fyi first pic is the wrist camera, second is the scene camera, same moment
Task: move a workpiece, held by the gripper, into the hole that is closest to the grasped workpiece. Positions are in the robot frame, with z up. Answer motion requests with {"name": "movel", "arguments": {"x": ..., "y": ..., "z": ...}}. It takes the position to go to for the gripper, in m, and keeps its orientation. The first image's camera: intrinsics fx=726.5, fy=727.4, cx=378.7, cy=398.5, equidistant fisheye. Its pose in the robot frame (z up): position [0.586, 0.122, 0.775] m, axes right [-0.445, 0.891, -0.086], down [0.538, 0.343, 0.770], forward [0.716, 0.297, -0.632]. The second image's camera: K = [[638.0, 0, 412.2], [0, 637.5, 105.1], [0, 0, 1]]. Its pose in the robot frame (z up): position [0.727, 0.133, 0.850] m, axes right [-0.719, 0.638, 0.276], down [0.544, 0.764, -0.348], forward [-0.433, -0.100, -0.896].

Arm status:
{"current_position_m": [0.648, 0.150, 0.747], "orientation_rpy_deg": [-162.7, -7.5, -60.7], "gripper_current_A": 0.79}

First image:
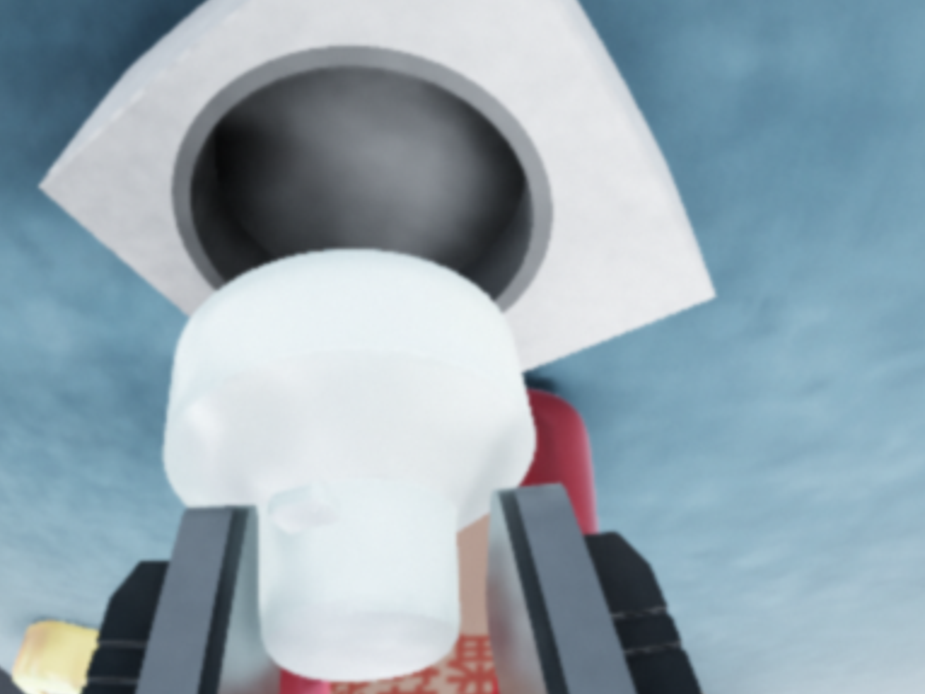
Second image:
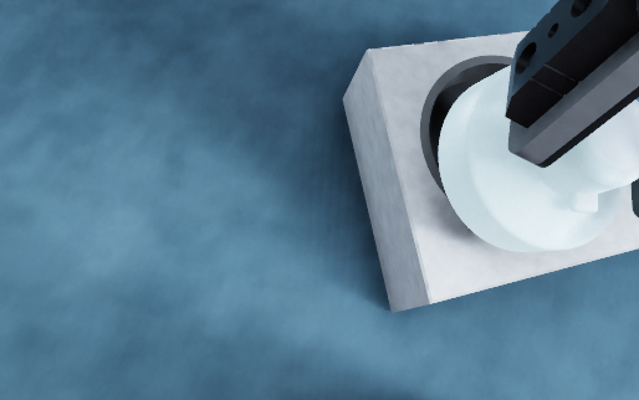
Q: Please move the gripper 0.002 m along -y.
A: {"name": "movel", "arguments": {"x": 0.648, "y": 0.148, "z": 0.747}}
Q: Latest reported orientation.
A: [-162.7, -7.5, -60.7]
